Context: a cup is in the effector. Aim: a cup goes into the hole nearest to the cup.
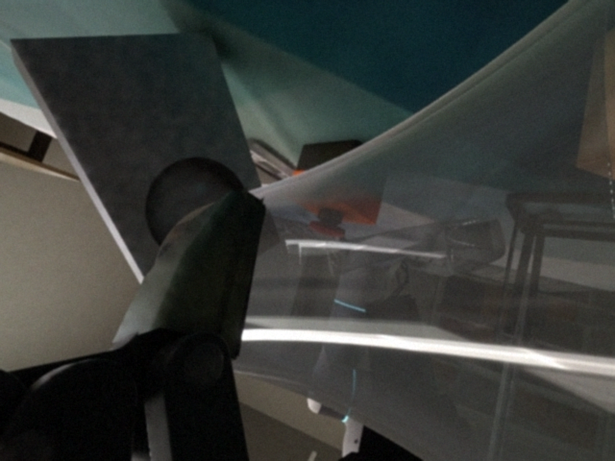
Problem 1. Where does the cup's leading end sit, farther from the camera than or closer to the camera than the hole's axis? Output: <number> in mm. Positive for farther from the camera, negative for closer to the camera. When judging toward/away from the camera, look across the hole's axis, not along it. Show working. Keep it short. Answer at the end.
Leading end at [234, 278], hole at [203, 210]
Gap along the axis ≈ 75.2 mm
Pushed straight in, it lands at [177, 253]
Its miss has a component of 13.6 px closer to the camera
Scale that way ≈ 1.5 px/mm
Offset = 13.6 / 1.5 = 9.1 mm
So: -9.1
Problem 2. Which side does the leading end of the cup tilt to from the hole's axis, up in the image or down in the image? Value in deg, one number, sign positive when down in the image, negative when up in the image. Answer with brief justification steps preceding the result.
Leading end at [234, 278]
50 mm back along its center line: [313, 277]
If it were straight, that would be at [308, 310]
The difference has a component of 32.9 px up in the image
At about 3.01 px/mm, that's 32.9 / 3.01 = 10.9 mm
Its rear end leans asin(10.9 / 50) = 13° that way, so its leading end points down in the image
So: 13
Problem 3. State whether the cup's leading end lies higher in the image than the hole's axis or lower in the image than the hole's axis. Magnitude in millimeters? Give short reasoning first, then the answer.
Leading end at [234, 278], hole at [203, 210]
Gap along the axis ≈ 75.2 mm
Pushed straight in, it lands at [177, 253]
Its miss has a component of 48.1 px down in the image
Scale that way ≈ 1.51 px/mm
Offset = 48.1 / 1.51 = 31.9 mm
So: 31.9 mm lower
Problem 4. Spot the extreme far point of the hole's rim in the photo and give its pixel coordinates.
[247, 224]
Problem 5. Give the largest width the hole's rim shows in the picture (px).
106
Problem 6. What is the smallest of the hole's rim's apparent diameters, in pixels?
104
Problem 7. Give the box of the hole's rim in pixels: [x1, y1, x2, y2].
[144, 157, 249, 262]
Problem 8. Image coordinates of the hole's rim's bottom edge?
[188, 262]
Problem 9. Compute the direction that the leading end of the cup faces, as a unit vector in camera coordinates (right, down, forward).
[-0.72, 0.12, 0.69]
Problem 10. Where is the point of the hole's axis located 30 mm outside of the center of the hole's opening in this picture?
[224, 212]
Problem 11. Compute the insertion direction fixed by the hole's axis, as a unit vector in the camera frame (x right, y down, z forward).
[-0.68, -0.09, 0.73]
